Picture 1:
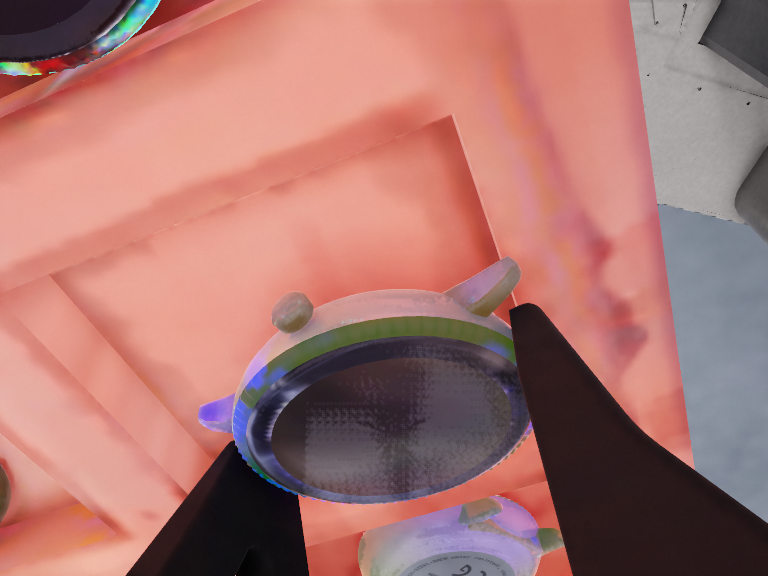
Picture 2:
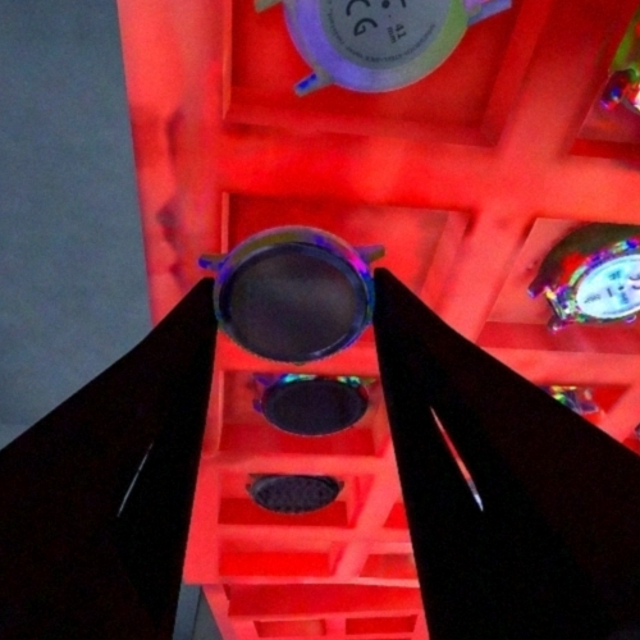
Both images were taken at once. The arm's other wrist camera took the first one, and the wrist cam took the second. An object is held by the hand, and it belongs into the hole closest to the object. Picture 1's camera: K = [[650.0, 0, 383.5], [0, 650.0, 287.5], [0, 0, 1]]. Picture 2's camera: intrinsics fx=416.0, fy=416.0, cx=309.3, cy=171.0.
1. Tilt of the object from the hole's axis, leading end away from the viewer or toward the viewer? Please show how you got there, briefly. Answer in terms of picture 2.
If it were straight, the object would be seen about 45° from end-on
It's seen about 37° from end-on
Its tail end leans 45 - 37 = 8° toward the viewer, so its leading end points away from the viewer
Answer: away
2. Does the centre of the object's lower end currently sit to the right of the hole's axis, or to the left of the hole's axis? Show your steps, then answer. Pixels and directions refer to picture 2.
Leading end at x=294, y=280, hole at x=334, y=278
Gap along the axis ≈ 5.6 mm
Pushed straight in, it lands at x=295, y=266
Its miss has a component of 38.4 px to the left
Scale that way ≈ 3.35 px/mm
Offset = 38.4 / 3.35 = 11.5 mm
Answer: left
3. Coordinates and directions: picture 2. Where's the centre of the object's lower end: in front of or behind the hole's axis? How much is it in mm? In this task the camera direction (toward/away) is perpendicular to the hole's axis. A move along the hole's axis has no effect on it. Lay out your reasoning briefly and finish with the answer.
Picture 2: leading end at x=294, y=280, hole at x=334, y=278
Picture 1: leading end at x=383, y=371, hole at x=300, y=354
Let g be the gap along the axis, d the offset away from picture 2's camera, and s the offset to the right in picture 2
s ≈ -11.5 mm
In picture 2 it looks -0.1 mm out along the axis: 0.71 g + 0.7 d + 0.04 s = -0.1
In picture 1 it looks 1.8 mm out along the axis: 0.68 g - 0.59 d + 0.44 s = 1.8
Solving: g = 5.6 mm, d = -5.2 mm
Answer: 5.2 mm in front
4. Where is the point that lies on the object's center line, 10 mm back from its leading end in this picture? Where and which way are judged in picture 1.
x=392, y=428
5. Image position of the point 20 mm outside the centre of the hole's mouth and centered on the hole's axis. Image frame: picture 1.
x=294, y=459
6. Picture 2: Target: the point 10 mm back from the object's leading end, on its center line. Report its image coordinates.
x=294, y=304
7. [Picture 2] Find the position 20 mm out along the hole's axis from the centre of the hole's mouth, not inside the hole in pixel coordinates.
x=339, y=334
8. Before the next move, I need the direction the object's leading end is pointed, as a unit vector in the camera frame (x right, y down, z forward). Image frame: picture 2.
[-0.02, -0.38, 0.92]
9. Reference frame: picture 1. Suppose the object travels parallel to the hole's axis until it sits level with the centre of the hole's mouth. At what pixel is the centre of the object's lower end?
x=381, y=345
